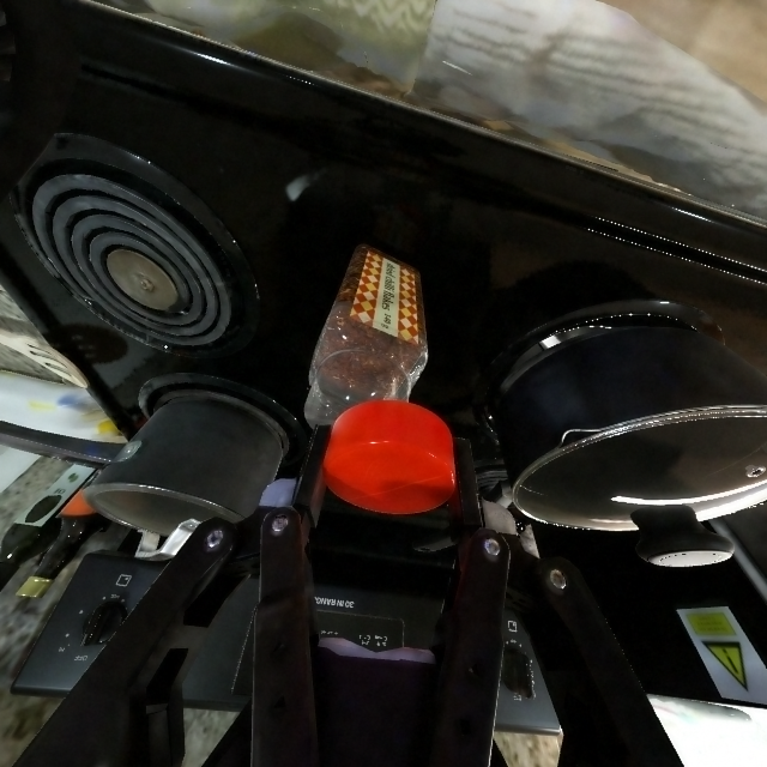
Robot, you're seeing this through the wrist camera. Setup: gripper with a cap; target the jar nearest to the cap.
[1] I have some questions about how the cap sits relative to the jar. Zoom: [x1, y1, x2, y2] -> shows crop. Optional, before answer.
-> [250, 280, 540, 570]
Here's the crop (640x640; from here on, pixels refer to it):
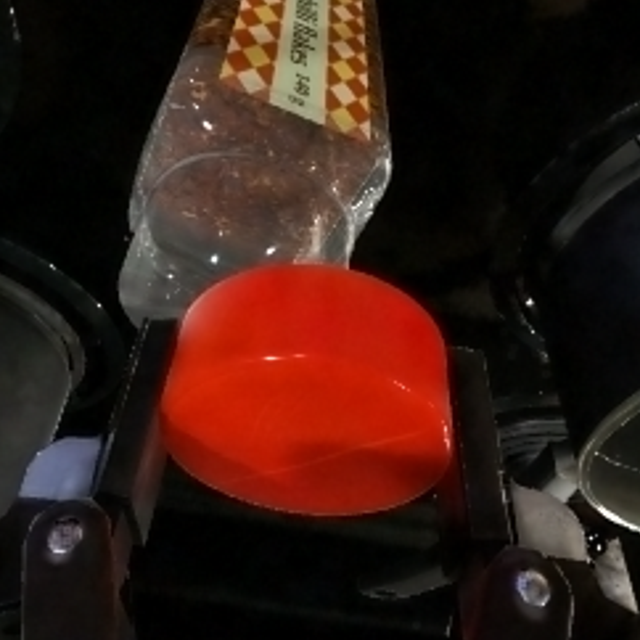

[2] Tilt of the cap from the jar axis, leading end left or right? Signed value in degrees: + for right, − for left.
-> 2

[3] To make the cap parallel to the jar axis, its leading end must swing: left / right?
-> Left

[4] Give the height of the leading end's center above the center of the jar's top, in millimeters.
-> 7

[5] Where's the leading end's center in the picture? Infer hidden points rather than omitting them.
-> [310, 355]

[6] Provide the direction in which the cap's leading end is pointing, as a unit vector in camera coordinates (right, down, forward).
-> [0.10, -0.65, 0.75]

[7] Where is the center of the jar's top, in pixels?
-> [233, 309]

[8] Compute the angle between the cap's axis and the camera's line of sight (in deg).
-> 53

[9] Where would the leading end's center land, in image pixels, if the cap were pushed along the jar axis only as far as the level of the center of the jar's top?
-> [311, 328]

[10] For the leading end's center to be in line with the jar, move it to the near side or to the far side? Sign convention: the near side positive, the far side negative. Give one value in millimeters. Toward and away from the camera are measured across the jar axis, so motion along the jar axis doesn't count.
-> 4

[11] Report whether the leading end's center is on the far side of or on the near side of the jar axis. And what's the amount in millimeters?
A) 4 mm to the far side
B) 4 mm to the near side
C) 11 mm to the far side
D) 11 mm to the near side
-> A

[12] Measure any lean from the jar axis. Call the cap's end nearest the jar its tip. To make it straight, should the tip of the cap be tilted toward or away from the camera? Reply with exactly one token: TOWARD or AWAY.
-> TOWARD
